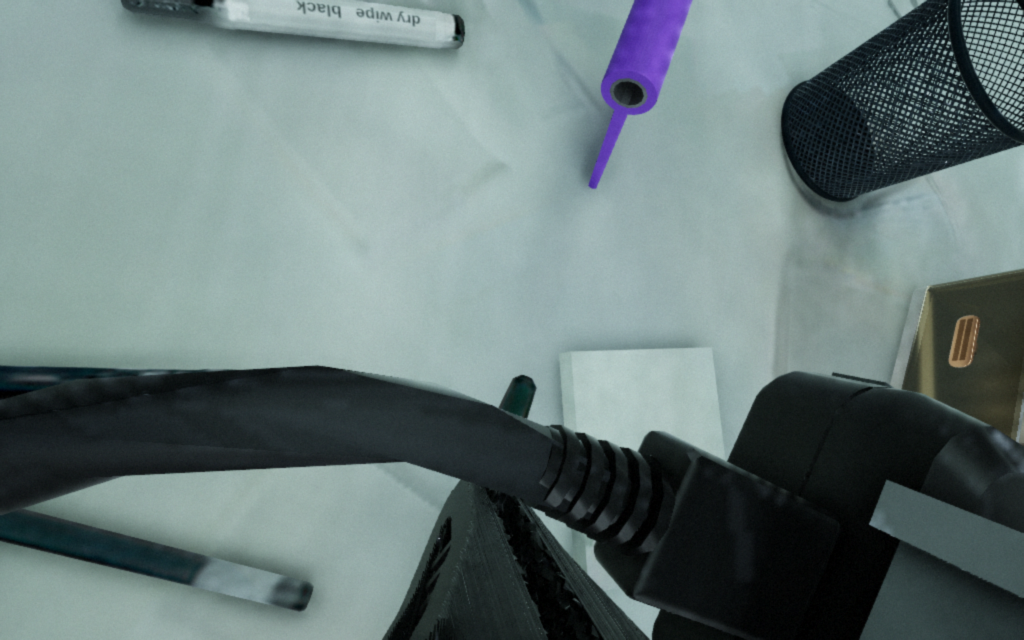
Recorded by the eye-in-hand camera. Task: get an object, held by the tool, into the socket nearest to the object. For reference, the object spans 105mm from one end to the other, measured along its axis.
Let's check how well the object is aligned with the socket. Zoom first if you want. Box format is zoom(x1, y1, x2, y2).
zoom(270, 70, 750, 550)
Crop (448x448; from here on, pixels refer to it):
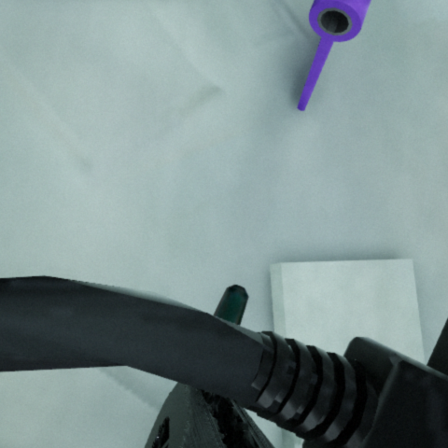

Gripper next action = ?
Shift the object 1.7 mm left and 6.1 mm toward the camera. Then slide it straight in.
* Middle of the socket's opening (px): (334, 22)
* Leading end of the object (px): (239, 286)
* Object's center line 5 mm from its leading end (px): (234, 300)
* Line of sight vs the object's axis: 78°
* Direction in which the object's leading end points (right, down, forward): [0.36, -0.88, 0.30]
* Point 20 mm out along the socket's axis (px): (319, 62)
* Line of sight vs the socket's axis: 47°
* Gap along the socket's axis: 110.4 mm
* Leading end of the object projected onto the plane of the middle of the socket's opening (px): (334, 34)
